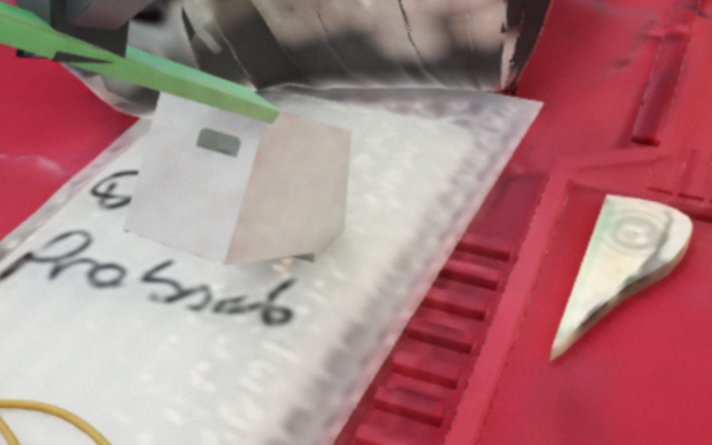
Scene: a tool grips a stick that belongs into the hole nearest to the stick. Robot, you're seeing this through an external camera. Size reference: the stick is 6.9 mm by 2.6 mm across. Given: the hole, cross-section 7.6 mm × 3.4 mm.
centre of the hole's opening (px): (218, 142)
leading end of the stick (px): (262, 106)
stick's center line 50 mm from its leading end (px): (150, 70)
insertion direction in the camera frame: [0.41, -0.03, 0.91]
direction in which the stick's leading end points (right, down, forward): [0.39, -0.02, 0.92]
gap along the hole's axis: 1.1 mm
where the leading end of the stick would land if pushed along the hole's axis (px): (264, 107)

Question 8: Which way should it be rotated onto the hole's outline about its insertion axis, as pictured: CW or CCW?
CCW

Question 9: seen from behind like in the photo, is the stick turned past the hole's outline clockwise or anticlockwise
clockwise

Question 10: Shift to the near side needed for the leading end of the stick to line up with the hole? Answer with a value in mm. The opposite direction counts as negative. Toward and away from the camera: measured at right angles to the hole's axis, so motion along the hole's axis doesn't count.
-6.6

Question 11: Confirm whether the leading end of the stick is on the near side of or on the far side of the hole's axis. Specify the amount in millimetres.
near side, 6.6 mm

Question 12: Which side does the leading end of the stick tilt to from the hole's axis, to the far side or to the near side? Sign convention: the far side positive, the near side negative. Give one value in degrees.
0.8

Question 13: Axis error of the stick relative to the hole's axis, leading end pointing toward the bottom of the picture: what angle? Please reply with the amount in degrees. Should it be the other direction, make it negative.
0.9

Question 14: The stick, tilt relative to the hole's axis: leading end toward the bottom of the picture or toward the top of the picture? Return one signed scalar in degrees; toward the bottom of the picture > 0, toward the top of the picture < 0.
0.9

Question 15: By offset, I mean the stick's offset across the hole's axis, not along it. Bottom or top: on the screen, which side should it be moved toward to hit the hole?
bottom

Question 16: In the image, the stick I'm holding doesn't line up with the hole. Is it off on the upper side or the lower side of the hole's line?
upper
